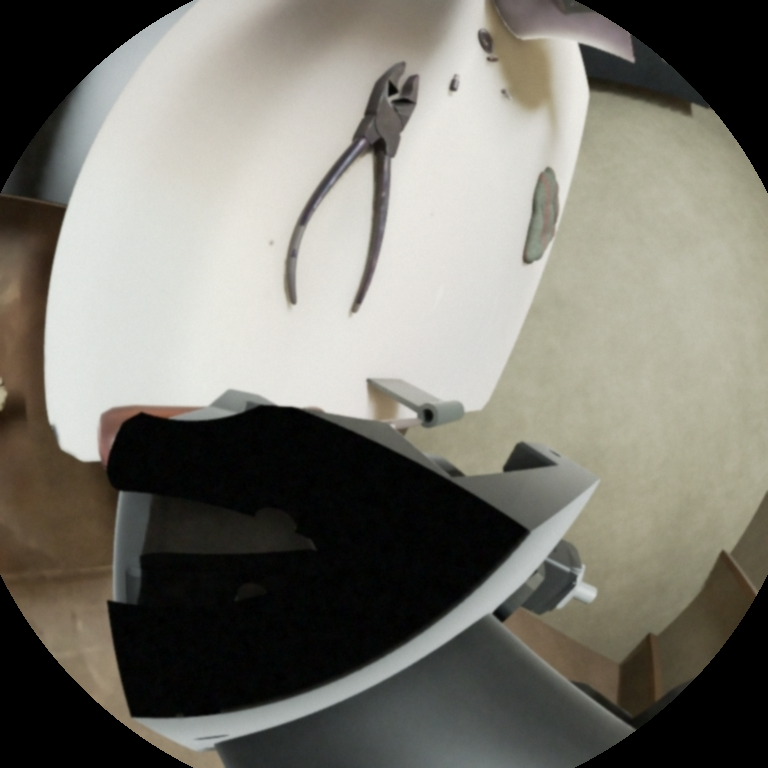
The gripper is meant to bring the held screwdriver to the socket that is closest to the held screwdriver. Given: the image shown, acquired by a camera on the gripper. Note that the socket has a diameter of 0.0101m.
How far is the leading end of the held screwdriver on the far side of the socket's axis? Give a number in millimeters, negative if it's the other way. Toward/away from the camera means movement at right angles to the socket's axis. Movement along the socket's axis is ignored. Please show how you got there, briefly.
Leading end at (422, 421), socket at (427, 415)
Gap along the axis ≈ 0.1 mm
Pushed straight in, it lands at (422, 421)
Its miss has a component of 6.1 px away from the camera
Scale that way ≈ 1.2 px/mm
Offset = 6.1 / 1.2 = 5.1 mm
So: 5.1
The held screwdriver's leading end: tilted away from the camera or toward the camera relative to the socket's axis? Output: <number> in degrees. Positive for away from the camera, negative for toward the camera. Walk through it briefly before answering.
If it were straight, the held screwdriver would be seen about 31° from end-on
It's seen about 29° from end-on
Its tail end leans 31 - 29 = 2° toward the camera, so its leading end points away from the camera
So: 2
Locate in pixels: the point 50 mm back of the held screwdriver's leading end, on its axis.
(380, 425)
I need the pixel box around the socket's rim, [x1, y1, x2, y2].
[421, 408, 433, 422]
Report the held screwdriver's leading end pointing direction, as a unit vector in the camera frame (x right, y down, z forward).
[0.59, 0.05, 0.81]
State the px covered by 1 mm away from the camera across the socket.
1.2
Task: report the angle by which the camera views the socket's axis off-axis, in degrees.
30 degrees
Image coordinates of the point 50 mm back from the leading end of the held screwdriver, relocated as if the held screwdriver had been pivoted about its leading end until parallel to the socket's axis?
(378, 429)
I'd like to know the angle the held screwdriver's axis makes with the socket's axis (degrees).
3 degrees
